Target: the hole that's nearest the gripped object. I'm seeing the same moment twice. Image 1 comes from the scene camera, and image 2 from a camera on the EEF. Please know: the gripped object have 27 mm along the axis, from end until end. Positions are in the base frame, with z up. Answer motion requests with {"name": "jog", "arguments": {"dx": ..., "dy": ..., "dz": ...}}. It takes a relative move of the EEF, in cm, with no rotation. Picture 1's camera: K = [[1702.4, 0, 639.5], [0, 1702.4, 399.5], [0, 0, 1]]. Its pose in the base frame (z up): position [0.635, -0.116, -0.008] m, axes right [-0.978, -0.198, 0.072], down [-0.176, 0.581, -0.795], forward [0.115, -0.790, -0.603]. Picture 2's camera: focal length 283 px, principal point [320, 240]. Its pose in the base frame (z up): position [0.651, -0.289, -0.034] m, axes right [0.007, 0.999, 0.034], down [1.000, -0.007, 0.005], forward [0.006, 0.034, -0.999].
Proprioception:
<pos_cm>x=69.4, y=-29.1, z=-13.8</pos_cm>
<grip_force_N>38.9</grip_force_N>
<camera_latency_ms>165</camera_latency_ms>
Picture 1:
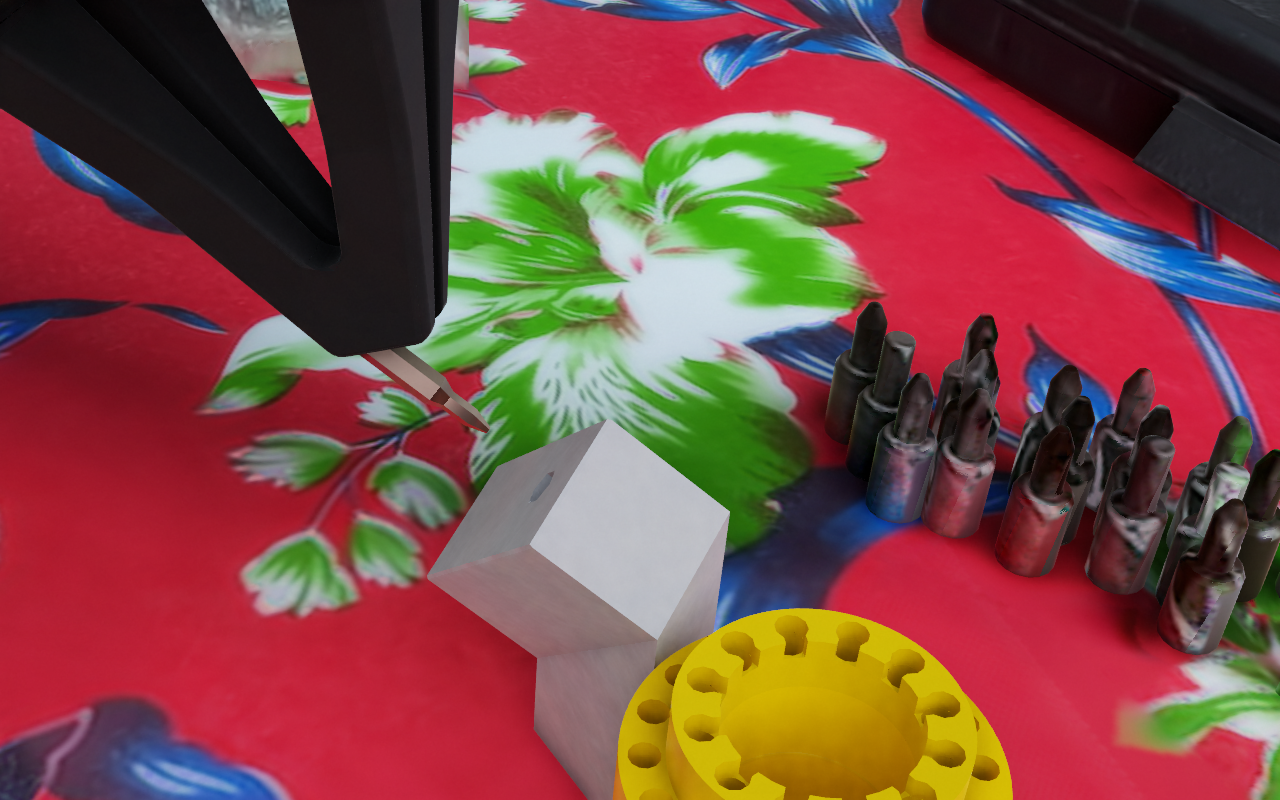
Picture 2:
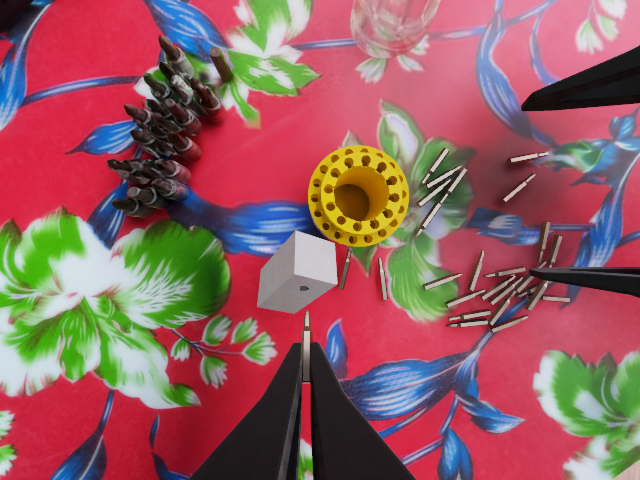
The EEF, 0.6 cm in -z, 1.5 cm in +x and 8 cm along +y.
{"name": "jog", "arguments": {"dx": 1.5, "dy": 8.0, "dz": -0.6}}

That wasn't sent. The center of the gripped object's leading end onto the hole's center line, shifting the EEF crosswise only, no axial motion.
{"name": "jog", "arguments": {"dx": 0.2, "dy": -0.2, "dz": -0.3}}
